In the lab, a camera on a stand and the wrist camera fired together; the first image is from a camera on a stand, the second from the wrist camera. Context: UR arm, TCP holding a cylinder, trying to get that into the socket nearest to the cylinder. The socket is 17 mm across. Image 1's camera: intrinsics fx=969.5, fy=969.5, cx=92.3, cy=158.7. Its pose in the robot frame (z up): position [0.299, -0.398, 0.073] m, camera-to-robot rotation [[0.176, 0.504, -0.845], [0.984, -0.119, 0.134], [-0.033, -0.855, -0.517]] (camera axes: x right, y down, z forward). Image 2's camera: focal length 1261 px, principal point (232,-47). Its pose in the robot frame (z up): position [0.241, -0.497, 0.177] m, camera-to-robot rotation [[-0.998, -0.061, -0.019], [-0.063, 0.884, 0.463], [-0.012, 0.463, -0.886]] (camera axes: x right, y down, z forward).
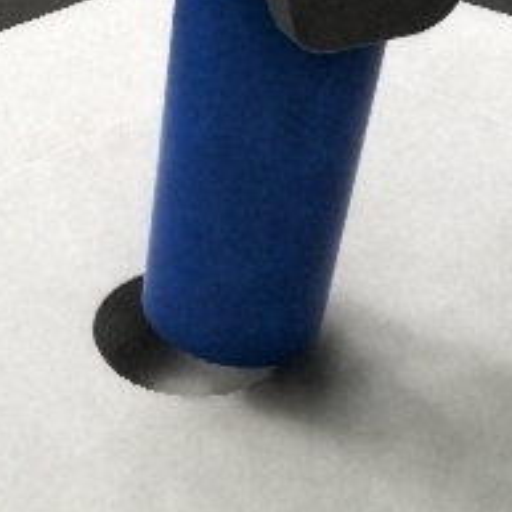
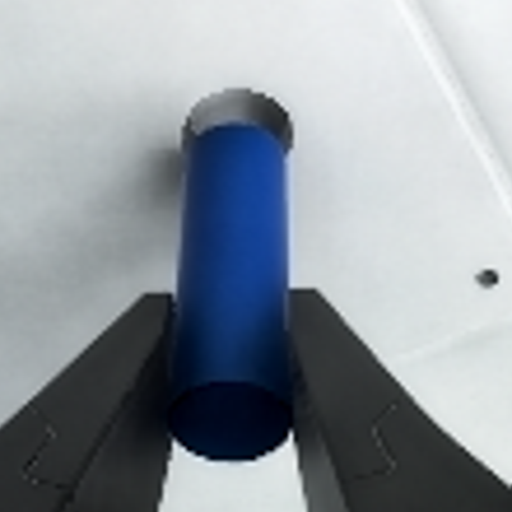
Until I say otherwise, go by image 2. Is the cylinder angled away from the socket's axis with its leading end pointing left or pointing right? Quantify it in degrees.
0°

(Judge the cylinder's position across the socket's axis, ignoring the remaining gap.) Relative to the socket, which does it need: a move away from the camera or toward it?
toward

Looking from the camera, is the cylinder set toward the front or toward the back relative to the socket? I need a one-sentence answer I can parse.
It is set toward the back.

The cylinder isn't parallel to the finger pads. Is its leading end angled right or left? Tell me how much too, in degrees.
0°

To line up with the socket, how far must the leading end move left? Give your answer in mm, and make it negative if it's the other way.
0

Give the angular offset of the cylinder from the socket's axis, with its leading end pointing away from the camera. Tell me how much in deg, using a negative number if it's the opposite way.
-5
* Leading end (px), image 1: (230,310)
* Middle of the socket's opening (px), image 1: (189,326)
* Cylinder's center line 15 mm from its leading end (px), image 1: (254,167)
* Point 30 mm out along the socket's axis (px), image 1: (197,14)
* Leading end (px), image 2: (236,159)
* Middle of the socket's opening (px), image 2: (237,136)
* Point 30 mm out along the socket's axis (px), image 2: (235,266)
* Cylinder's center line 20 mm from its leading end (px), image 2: (234,253)
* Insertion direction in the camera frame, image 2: [0.01, -0.46, 0.89]
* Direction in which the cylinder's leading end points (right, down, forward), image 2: [0.02, -0.54, 0.84]
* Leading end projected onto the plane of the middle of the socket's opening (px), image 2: (236,155)
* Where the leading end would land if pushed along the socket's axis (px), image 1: (230,320)
